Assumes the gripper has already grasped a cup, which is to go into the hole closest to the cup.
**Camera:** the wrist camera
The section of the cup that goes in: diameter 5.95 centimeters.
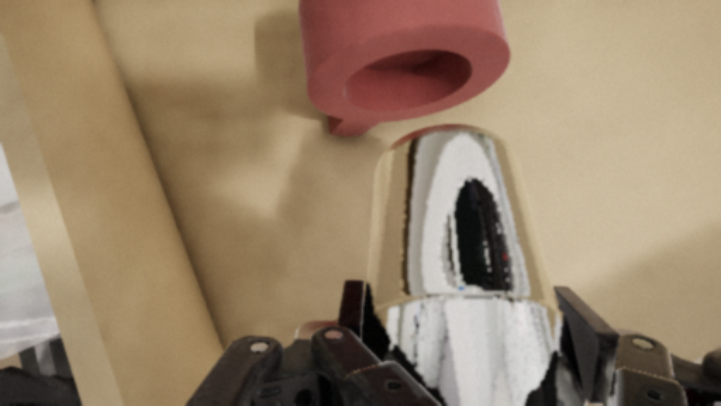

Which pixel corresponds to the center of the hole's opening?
[407, 84]

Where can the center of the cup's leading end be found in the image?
[443, 164]

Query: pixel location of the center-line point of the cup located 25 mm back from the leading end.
[448, 216]

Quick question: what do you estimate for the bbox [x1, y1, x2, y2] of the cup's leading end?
[380, 121, 510, 198]

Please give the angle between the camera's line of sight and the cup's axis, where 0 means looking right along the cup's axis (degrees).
54°

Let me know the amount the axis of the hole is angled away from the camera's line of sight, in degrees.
65°

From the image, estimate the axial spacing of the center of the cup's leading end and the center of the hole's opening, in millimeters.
44.1 mm

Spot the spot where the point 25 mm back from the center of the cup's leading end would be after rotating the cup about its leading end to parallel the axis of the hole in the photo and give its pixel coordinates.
[453, 223]

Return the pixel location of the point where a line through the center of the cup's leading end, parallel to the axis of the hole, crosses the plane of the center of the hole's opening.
[427, 68]

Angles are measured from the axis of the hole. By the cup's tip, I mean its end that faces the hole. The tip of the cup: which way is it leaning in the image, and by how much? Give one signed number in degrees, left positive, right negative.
-4°

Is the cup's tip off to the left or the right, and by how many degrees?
The right, 4°

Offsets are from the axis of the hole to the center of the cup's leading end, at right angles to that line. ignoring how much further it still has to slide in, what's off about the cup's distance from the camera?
it's too close

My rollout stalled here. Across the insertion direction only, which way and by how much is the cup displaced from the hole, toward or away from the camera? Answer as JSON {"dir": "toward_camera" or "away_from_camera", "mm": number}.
{"dir": "toward_camera", "mm": 12.3}

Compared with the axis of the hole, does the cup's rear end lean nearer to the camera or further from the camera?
Nearer

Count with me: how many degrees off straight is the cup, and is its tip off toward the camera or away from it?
22 degrees, away from the camera.

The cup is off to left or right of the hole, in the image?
Right

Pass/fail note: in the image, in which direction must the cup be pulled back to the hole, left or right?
Left
